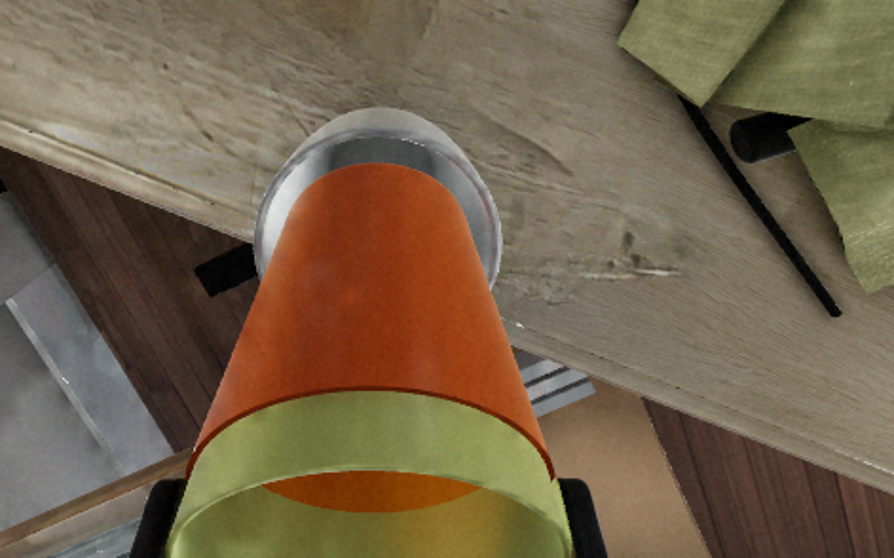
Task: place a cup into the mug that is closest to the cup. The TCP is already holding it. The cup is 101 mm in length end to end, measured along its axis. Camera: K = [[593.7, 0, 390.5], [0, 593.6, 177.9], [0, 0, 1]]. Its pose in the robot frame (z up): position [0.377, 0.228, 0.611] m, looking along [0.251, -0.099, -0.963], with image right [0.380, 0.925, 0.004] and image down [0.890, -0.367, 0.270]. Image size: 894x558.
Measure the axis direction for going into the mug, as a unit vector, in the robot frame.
[0.00, 0.00, -1.00]

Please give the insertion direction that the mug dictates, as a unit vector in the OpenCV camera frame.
[0.00, -0.27, 0.96]

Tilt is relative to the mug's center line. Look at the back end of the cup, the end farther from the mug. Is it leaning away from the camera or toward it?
Away

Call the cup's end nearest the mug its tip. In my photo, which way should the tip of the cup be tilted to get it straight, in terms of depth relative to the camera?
Away from the camera

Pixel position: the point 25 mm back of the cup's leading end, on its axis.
(375, 288)

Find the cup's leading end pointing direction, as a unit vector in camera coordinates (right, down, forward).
[-0.01, -0.57, 0.82]

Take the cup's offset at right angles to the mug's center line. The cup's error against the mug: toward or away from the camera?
Toward

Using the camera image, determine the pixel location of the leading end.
(376, 234)

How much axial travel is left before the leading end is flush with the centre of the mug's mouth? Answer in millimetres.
21.8 mm

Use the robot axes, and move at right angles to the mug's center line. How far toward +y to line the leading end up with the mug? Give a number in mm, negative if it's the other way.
-5.8

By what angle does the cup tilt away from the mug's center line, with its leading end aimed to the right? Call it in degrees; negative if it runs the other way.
-1

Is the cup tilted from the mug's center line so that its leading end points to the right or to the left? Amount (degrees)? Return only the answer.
1° left

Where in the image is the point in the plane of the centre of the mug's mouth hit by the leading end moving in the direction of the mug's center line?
(377, 212)

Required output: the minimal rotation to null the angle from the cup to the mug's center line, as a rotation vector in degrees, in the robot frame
[-7, -18, 0]

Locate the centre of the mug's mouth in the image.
(377, 250)

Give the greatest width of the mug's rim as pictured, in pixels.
233

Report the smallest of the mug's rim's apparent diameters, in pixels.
215

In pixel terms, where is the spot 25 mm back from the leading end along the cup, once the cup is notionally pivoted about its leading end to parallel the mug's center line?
(375, 265)

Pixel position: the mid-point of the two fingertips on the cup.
(372, 459)

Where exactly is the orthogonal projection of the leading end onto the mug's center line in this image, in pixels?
(376, 275)
